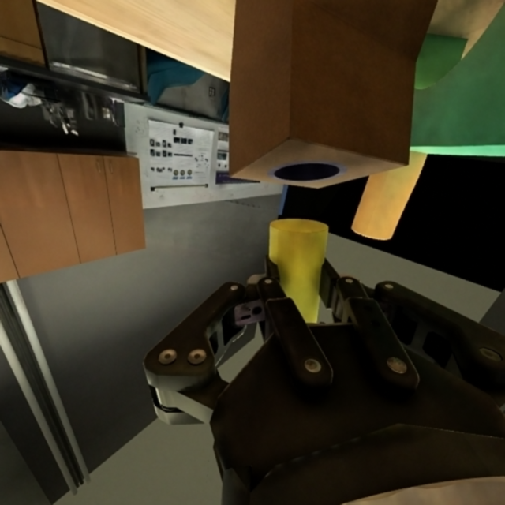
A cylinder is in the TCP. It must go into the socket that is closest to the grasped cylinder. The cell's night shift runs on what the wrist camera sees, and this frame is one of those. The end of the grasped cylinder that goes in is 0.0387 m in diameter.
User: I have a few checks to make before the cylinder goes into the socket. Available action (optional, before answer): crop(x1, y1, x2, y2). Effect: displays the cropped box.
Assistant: crop(120, 150, 390, 420)
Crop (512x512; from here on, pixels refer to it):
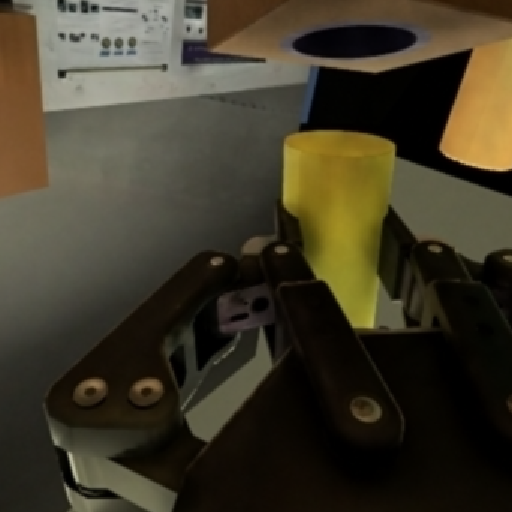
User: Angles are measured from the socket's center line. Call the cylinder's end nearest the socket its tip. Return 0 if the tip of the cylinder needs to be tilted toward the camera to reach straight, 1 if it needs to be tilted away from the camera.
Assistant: 1
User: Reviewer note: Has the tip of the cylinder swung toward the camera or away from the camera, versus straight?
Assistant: The tip has swung 15.2° toward the camera.
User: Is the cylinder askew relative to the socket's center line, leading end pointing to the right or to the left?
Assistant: Right
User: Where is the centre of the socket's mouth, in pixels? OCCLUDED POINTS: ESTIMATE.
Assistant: x=352, y=44
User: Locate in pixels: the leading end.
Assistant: x=338, y=141
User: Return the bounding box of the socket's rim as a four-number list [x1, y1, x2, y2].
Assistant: [292, 25, 416, 58]
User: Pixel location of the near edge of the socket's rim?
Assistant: x=354, y=25
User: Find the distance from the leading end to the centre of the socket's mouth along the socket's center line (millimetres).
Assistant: 32.7
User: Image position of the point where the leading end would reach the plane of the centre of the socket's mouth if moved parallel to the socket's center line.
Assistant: x=341, y=45
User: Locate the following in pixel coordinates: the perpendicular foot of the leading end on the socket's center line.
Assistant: x=349, y=141
